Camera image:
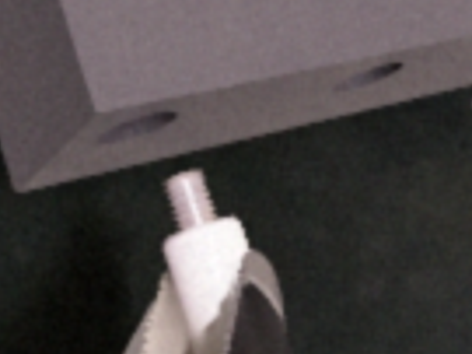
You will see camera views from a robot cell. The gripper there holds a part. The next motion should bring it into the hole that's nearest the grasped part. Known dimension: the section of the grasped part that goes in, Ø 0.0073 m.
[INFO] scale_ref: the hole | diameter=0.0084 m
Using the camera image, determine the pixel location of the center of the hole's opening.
[136, 128]

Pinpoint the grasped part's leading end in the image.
[181, 174]

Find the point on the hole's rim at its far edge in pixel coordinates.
[139, 136]

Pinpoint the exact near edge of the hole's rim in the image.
[132, 119]

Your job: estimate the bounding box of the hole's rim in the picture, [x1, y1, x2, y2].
[94, 112, 177, 144]

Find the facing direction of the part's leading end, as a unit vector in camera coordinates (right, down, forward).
[-0.31, -0.94, 0.14]

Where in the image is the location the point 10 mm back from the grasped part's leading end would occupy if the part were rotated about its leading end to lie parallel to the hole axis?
[217, 282]

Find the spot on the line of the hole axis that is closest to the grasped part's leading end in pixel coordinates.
[158, 194]

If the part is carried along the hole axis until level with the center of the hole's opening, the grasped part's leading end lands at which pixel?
[157, 102]

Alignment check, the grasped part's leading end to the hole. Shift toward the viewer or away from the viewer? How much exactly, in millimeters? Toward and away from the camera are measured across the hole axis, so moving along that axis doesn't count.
away, 8 mm
